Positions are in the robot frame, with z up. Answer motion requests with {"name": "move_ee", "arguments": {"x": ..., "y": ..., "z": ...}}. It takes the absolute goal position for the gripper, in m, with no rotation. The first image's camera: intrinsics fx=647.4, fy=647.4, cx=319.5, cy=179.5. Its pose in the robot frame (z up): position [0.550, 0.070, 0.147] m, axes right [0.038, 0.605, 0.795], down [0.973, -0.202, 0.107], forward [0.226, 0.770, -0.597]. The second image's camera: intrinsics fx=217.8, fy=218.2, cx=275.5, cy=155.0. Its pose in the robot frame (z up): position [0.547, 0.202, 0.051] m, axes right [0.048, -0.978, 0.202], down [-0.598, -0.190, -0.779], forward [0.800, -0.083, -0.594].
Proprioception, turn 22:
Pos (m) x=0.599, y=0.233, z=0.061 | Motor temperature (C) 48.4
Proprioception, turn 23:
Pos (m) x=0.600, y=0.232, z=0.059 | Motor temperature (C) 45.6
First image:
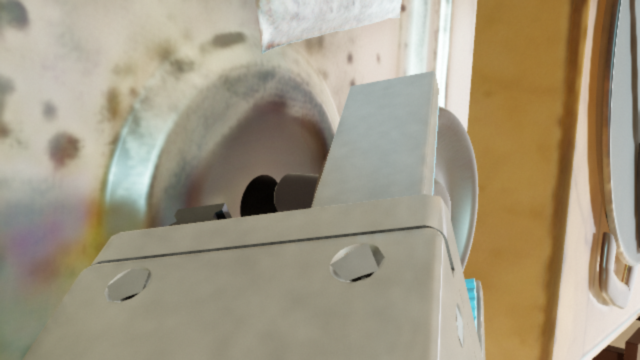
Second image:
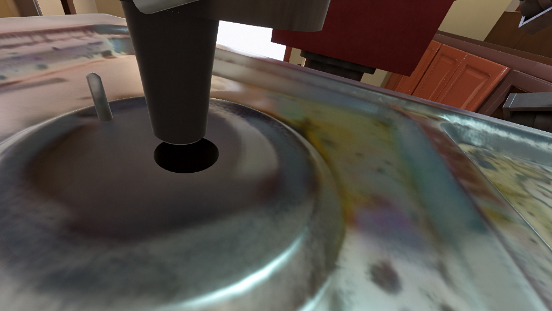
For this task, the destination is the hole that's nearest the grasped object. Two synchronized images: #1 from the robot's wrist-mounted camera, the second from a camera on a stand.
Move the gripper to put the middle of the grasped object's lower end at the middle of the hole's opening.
{"name": "move_ee", "arguments": {"x": 0.605, "y": 0.232, "z": 0.047}}

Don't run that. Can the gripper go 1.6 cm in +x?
{"name": "move_ee", "arguments": {"x": 0.616, "y": 0.232, "z": 0.059}}

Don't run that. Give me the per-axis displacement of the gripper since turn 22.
x=0.001, y=-0.001, z=-0.002
